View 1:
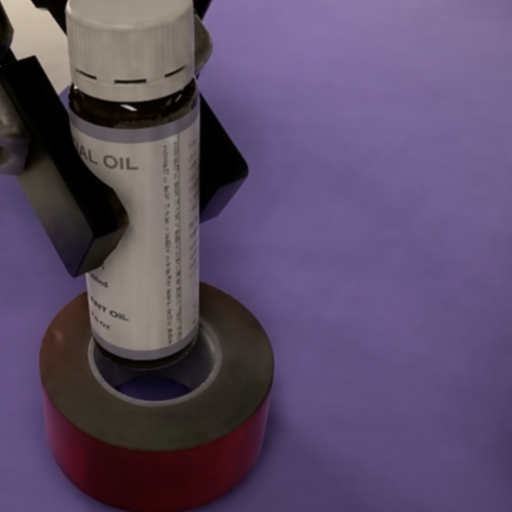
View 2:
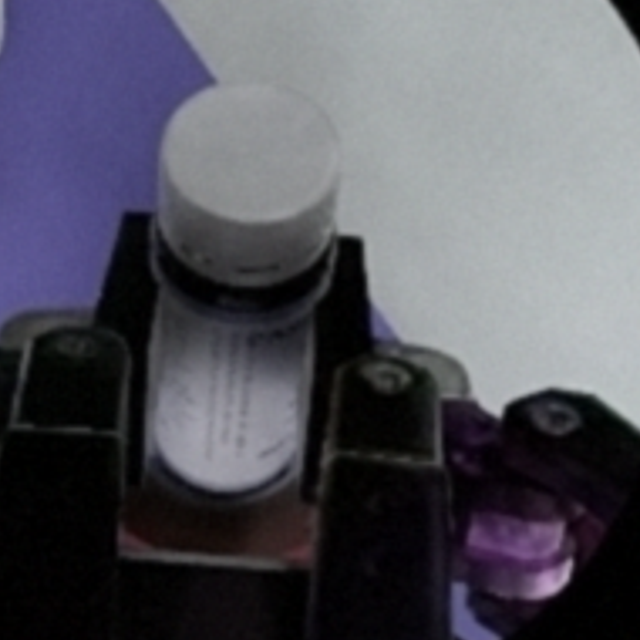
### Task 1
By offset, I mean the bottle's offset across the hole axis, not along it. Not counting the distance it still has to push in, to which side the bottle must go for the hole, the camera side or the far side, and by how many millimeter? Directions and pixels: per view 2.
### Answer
To the far side, 3.3 mm.
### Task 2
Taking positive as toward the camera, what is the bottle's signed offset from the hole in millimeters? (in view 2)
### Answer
+3.3 mm
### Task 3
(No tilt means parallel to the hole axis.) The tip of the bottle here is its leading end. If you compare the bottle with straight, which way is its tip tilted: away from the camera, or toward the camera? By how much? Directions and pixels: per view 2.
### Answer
Away from the camera, 4 degrees
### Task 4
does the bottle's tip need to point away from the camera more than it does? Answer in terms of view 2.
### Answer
no
